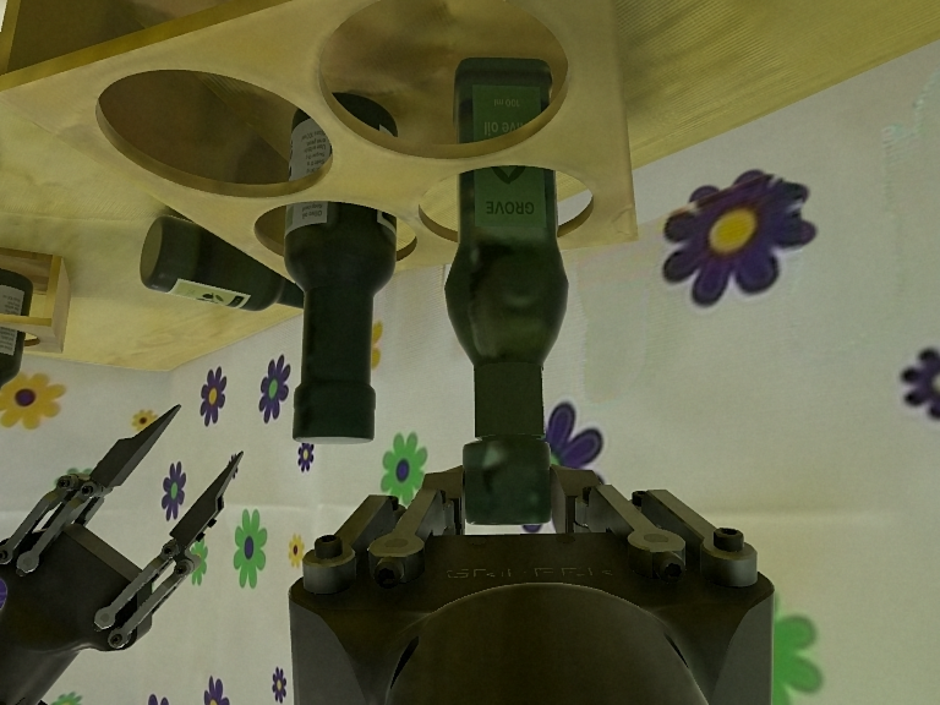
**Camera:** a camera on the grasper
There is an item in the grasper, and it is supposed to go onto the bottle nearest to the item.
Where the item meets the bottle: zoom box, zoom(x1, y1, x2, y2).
zoom(420, 400, 560, 540)
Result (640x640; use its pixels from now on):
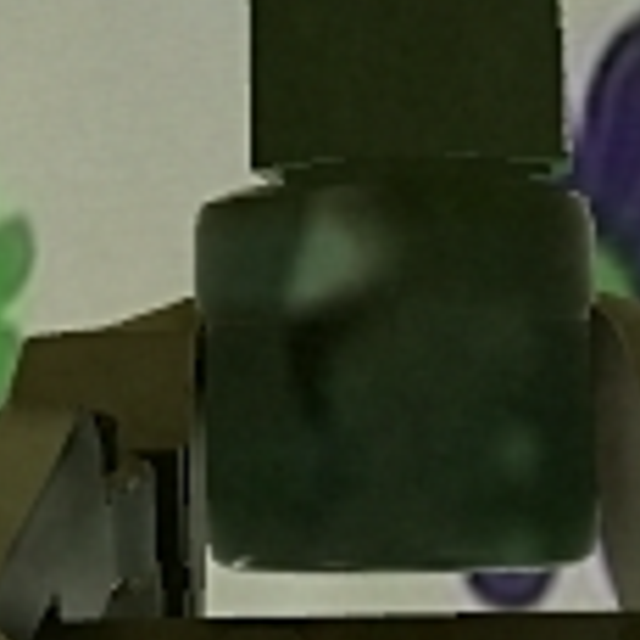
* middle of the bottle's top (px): [414, 172]
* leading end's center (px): [391, 190]
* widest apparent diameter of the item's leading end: 389 px
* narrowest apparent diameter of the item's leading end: 33 px
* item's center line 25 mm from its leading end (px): [401, 516]
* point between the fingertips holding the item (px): [388, 328]
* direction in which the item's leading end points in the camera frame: [-0.02, -0.97, 0.23]
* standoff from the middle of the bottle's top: 1.2 mm
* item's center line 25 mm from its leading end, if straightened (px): [400, 516]
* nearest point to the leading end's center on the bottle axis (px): [414, 187]
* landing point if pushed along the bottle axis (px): [391, 175]
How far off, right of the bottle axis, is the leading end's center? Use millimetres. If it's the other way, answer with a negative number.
-1.8
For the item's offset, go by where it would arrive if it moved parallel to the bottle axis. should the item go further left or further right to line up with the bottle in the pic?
further right
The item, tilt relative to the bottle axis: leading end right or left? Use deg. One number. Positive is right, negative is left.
0
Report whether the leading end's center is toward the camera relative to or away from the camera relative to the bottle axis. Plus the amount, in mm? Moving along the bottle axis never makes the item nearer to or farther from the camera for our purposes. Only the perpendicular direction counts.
Can't tell exactly from this view: probably between 11.0 mm toward and 7.0 mm away. A closer look or another angle would help.
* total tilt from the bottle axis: 1 deg
